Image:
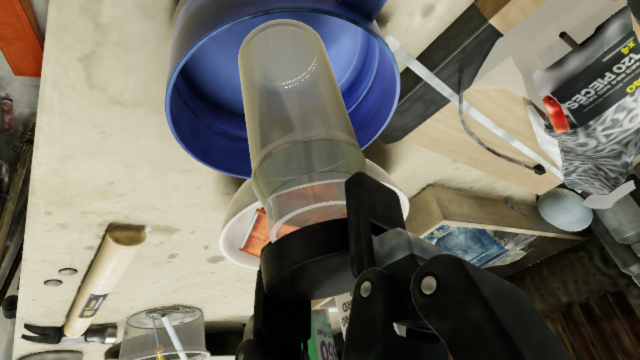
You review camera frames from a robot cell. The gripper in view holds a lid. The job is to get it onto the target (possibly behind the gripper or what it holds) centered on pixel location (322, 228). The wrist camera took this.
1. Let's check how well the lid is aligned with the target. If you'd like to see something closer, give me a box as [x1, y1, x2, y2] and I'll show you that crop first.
[190, 120, 420, 350]
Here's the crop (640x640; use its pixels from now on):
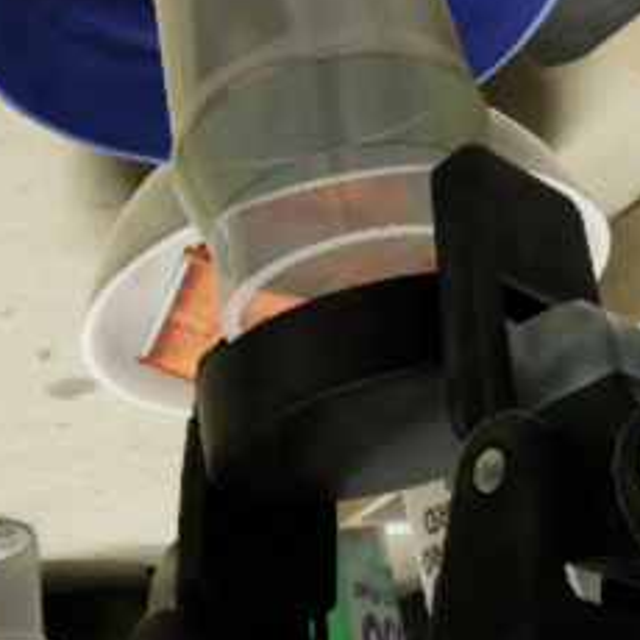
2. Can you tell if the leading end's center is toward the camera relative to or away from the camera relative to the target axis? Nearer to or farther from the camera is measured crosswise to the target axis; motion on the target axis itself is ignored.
away
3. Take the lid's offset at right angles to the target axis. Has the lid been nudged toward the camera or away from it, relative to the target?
Away from it
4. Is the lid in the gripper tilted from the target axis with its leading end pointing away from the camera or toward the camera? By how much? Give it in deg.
toward, 1 deg
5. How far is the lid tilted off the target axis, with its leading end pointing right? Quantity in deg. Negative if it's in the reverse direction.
0
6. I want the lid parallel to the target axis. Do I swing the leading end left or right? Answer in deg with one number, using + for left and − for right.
0
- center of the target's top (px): [368, 302]
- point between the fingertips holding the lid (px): [370, 264]
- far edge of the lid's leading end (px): [395, 417]
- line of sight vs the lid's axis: 69 deg
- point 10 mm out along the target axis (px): [383, 369]
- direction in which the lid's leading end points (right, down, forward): [-0.21, -0.82, 0.52]
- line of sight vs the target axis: 65 deg
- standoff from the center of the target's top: 7.9 mm
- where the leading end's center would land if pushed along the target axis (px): [369, 307]
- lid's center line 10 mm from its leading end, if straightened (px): [398, 431]
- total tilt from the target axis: 1 deg
